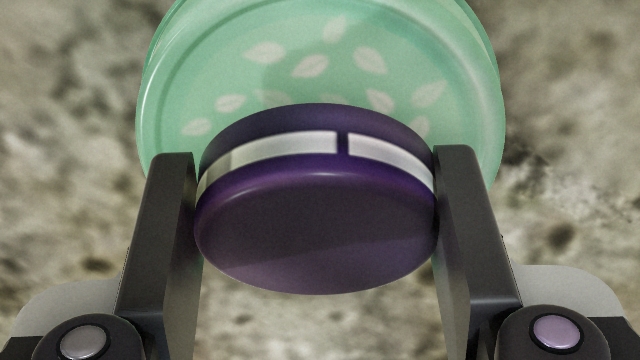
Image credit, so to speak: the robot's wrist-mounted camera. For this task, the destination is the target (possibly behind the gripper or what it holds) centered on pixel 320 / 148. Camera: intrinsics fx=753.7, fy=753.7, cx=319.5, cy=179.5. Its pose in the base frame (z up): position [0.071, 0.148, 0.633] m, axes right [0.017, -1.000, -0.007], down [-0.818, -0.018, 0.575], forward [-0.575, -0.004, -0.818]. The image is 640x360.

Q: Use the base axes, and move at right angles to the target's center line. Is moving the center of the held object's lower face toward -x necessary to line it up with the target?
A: Yes
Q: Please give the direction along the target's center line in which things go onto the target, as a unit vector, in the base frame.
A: [0.00, 0.00, -1.00]
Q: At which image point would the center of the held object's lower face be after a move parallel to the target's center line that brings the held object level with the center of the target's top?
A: (318, 135)
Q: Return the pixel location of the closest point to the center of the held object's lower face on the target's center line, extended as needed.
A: (319, 188)
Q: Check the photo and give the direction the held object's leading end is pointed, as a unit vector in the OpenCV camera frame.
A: [-0.01, -0.84, 0.55]
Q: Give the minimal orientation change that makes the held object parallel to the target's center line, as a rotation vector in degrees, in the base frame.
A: [-1, 22, 0]
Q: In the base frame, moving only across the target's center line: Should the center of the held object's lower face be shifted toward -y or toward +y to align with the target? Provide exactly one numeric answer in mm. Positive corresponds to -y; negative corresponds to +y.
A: 0.4
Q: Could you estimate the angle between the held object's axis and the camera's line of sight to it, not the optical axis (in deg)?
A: 56°
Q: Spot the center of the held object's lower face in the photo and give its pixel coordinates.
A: (317, 174)
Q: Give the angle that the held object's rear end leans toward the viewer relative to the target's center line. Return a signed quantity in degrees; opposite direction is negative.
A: -22
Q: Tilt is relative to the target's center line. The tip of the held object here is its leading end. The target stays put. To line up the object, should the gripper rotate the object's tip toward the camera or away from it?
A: Rotate the tip 22° away from the camera.
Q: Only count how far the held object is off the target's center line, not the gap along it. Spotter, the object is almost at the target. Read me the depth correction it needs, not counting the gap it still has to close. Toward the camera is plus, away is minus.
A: -2.9 mm
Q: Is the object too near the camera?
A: Yes
